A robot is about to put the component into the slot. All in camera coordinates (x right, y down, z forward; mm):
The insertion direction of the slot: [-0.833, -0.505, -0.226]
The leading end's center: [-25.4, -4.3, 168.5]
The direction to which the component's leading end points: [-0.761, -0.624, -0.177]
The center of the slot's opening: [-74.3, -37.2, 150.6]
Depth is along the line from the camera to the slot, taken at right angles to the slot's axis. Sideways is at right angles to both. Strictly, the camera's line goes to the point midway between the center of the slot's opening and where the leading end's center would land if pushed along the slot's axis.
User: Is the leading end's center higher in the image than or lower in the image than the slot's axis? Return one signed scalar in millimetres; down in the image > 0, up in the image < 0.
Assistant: 3
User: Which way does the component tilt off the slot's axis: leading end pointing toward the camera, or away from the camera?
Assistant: Away
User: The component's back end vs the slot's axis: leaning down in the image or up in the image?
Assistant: Down
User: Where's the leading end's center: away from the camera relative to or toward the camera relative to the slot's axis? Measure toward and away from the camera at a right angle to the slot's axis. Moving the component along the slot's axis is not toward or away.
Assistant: Away
